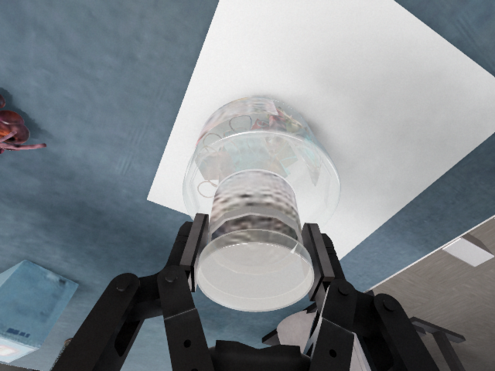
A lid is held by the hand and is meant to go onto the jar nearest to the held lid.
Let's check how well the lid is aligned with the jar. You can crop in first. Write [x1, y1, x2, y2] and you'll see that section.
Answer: [190, 150, 370, 330]
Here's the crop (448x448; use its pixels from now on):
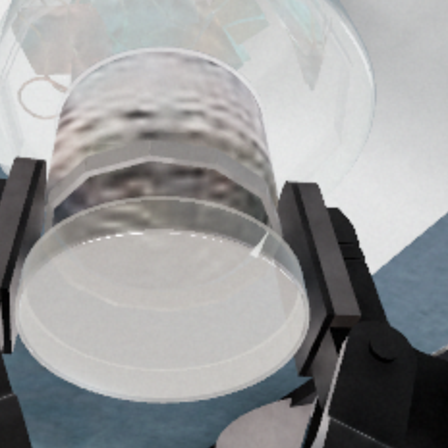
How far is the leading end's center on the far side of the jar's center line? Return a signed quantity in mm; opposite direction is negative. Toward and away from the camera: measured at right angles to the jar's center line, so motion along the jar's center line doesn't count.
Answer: 4
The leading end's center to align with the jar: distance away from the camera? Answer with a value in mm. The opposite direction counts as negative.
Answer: -4
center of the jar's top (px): (161, 242)
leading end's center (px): (161, 295)
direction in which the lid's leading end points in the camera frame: [0.02, -0.59, 0.81]
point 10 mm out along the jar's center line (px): (161, 281)
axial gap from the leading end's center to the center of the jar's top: 10 mm
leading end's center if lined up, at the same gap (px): (161, 282)
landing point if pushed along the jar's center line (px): (161, 255)
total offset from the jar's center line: 4 mm
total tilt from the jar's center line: 1°
